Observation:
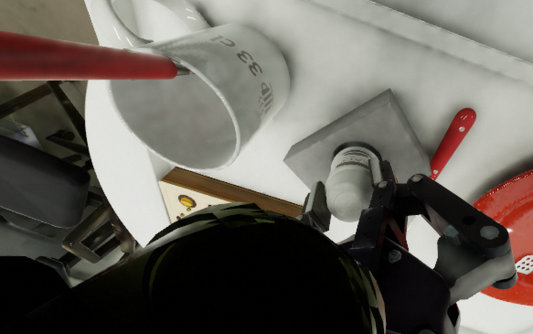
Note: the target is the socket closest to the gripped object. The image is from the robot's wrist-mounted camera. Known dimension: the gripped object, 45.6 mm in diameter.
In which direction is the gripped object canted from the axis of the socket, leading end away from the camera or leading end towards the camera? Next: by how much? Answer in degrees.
away, 20.0°
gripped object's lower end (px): (355, 170)
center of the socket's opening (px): (356, 163)
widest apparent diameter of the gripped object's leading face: 50 px
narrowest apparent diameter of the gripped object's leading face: 47 px
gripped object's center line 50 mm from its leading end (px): (350, 192)
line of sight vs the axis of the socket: 37.1°
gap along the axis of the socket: 11 mm
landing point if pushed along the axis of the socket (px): (357, 163)
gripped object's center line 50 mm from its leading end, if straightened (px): (347, 211)
